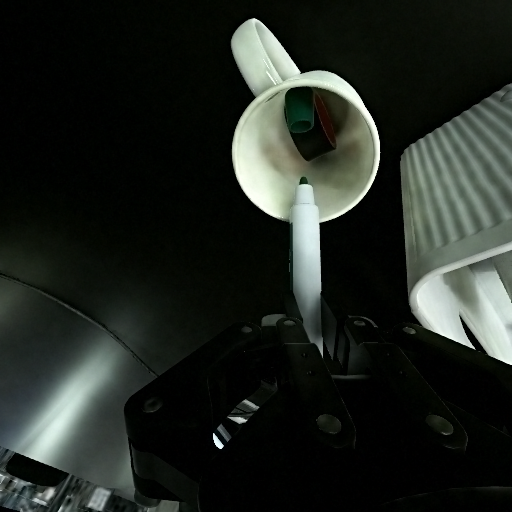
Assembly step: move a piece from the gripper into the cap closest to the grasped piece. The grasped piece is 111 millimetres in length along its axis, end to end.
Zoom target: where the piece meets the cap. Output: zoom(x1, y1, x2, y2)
zoom(220, 90, 380, 250)
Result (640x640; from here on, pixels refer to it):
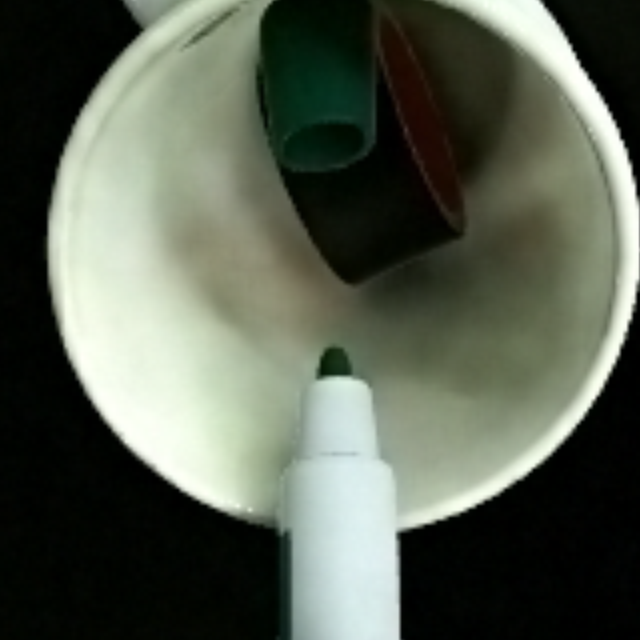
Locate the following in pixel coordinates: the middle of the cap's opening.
(323, 146)
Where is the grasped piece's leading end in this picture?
(334, 350)
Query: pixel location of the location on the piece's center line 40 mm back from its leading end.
(338, 593)
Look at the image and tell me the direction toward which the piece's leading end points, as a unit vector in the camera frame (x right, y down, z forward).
[0.02, -0.98, 0.22]
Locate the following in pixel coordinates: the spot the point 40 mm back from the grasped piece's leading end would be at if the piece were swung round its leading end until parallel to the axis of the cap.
(341, 598)
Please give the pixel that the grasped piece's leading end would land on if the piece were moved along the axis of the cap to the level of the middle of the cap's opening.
(327, 143)
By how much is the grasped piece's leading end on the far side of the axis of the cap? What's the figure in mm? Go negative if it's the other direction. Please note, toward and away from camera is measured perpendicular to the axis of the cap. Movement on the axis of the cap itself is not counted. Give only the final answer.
-1
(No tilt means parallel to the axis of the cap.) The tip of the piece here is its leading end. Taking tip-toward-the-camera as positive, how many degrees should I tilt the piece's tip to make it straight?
5 degrees
